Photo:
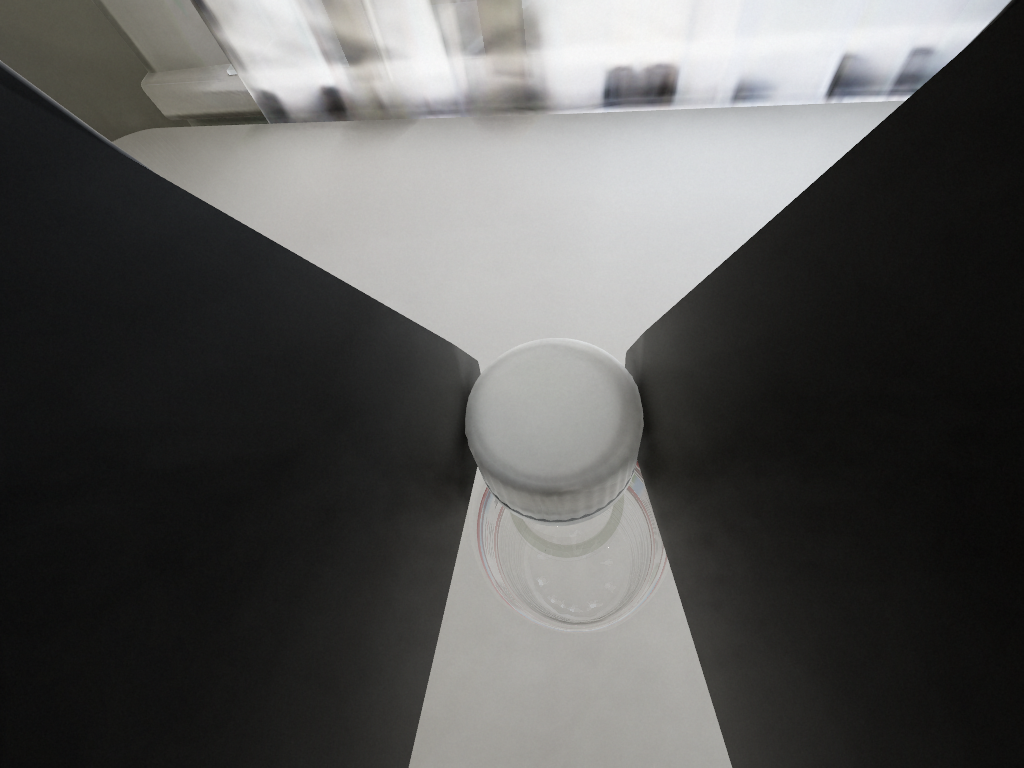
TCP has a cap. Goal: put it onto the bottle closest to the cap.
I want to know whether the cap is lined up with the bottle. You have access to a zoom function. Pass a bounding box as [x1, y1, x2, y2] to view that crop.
[350, 290, 680, 620]
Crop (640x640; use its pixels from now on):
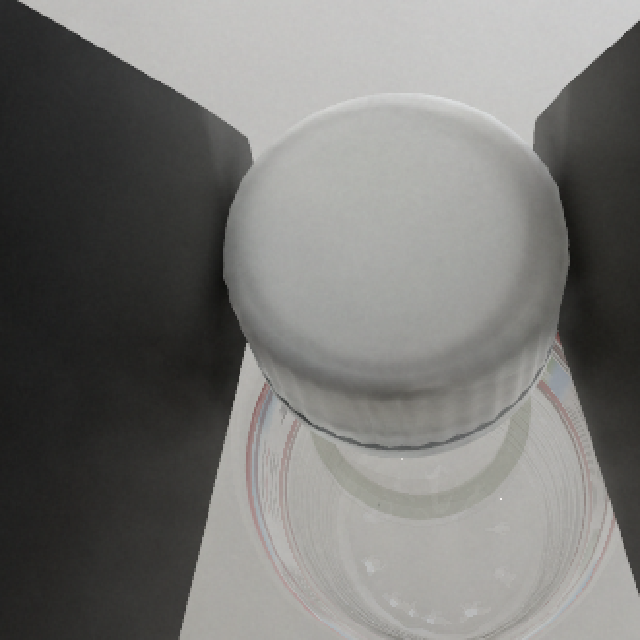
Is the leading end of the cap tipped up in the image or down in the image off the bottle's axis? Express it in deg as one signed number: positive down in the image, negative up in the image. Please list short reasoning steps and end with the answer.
Leading end at (400,303)
10 mm back along its center line: (394,253)
If it were straight, that would be at (394,264)
The difference has a component of 11.9 px up in the image
At about 11.19 px/mm, that's 11.9 / 11.19 = 1.1 mm
Its upper end leans asin(1.1 / 10) = 6° that way, so its leading end points down in the image
Final answer: 6
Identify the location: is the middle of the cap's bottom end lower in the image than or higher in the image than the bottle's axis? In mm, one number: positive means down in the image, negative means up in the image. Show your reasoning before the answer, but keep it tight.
Leading end at (400,303), bottle at (416,398)
Gap along the axis ≈ 38.4 mm
Pushed straight on, it lands at (414,397)
Its miss has a component of 0.5 px up in the image
Scale that way ≈ 7.62 px/mm
Offset = 0.5 / 7.62 = 0.1 mm
Final answer: -0.1
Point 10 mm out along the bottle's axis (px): (413,379)
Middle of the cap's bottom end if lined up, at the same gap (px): (402,304)
